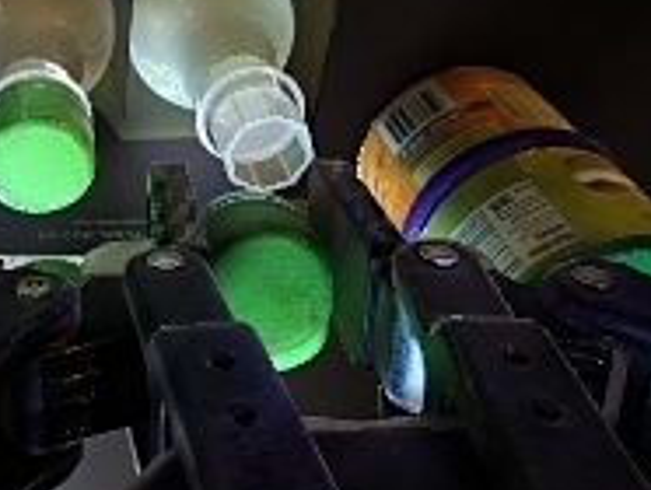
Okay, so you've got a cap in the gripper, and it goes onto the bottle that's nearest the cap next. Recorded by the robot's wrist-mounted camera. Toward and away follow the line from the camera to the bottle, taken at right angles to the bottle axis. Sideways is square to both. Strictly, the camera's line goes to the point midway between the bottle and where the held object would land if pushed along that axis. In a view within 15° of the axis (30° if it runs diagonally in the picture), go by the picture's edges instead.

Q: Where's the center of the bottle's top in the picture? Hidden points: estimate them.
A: (268, 154)
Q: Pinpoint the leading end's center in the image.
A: (247, 256)
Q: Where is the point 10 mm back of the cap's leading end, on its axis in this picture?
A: (256, 276)
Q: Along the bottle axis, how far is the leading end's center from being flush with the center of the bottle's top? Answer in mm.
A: 36.7 mm
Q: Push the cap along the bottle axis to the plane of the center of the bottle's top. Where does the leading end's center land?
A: (209, 153)
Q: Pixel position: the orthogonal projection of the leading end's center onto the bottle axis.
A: (316, 257)
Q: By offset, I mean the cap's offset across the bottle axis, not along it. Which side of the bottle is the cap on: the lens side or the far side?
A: the lens side
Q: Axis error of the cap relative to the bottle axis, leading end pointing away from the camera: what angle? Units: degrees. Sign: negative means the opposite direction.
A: 17
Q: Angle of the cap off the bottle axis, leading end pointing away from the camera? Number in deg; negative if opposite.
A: 17
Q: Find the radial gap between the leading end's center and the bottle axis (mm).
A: 13.4
